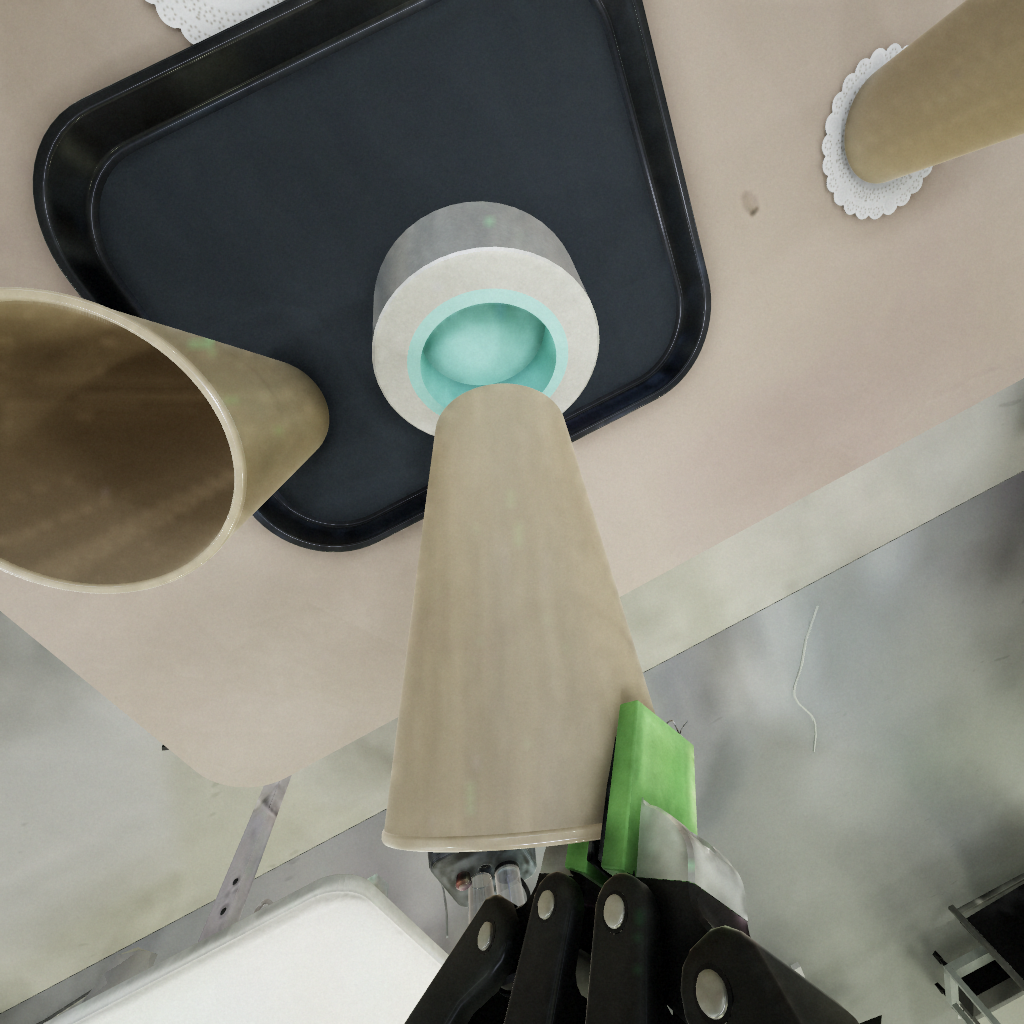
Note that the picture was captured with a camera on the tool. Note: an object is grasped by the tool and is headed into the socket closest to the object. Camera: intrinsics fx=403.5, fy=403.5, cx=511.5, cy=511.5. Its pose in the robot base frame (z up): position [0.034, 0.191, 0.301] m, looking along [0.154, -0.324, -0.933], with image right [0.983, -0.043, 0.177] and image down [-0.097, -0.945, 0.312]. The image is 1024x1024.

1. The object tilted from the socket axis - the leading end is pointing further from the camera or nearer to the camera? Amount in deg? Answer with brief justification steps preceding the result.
Leading end at (500, 431)
50 mm back along its center line: (507, 513)
If it were straight, that would be at (516, 513)
The difference has a component of 1.2 px nearer to the camera
At about 1.15 px/mm, that's 1.2 / 1.15 = 1.0 mm
Its rear end leans asin(1.0 / 50) = 1° that way, so its leading end points further from the camera
Answer: Further, 1°
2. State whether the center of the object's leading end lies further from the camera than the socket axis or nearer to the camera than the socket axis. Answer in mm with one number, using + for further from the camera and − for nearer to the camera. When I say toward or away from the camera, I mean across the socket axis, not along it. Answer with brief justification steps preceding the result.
Leading end at (500, 431), socket at (489, 368)
Gap along the axis ≈ 32.7 mm
Pushed straight in, it lands at (492, 388)
Its miss has a component of 20.3 px further from the camera
Scale that way ≈ 1.48 px/mm
Offset = 20.3 / 1.48 = 13.7 mm
Answer: 13.7
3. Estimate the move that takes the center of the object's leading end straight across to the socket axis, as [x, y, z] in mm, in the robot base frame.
[-2.0, 10.5, 8.5]
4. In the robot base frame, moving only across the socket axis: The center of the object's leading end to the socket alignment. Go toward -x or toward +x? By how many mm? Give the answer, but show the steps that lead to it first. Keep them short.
Move to the right ≈ 0.7 mm, along [0.98, 0.14, 0.13]
Move further from the camera ≈ -13.7 mm, along [0.19, -0.76, -0.62]
x: 0.7 × 0.98 + -13.7 × 0.19 = -1.9 mm
Answer: -x, 1.9 mm
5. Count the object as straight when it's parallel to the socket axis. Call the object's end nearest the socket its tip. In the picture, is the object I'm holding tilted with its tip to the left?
No
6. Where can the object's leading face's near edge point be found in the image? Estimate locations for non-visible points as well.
(491, 382)
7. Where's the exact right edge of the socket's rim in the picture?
(556, 355)
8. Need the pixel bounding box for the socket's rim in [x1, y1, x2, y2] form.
[420, 303, 556, 418]
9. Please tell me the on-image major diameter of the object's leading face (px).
126 px
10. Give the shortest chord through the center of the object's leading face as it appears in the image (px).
89 px
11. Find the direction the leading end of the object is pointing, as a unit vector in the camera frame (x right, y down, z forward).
[-0.07, -0.84, 0.54]
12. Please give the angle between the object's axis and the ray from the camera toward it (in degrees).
46°
